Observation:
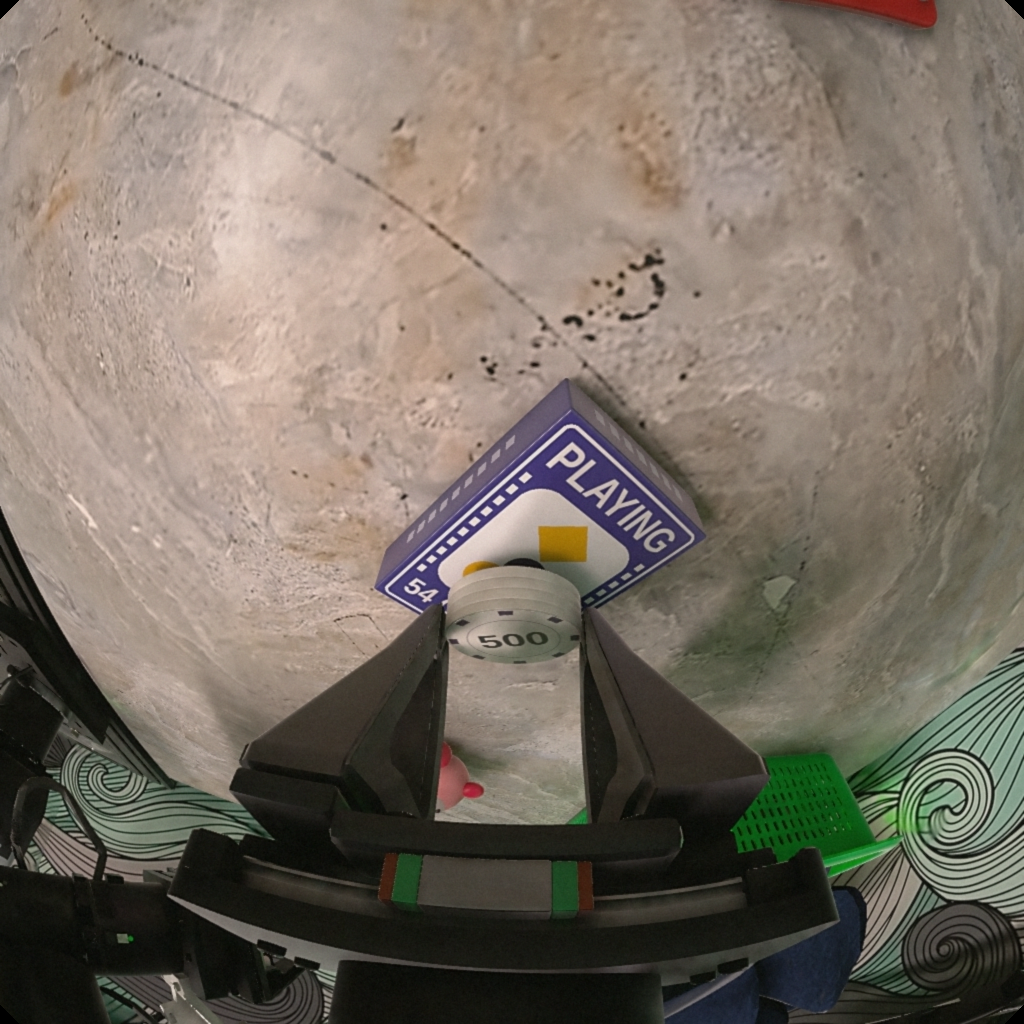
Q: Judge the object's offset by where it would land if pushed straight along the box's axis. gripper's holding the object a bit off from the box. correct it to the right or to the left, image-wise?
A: to the right

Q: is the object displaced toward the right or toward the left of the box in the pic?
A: toward the left

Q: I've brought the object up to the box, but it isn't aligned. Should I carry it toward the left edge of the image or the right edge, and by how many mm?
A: The right edge, 5 mm

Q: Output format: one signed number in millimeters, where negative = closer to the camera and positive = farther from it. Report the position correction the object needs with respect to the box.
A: -7

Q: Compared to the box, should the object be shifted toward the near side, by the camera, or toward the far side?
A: Toward the near side, 7 mm.

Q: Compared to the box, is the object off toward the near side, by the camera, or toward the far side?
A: Toward the far side, 7 mm.

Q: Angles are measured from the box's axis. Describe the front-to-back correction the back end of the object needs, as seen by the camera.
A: Leaning toward the camera

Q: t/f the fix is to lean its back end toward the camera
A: true

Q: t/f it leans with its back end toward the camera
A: false
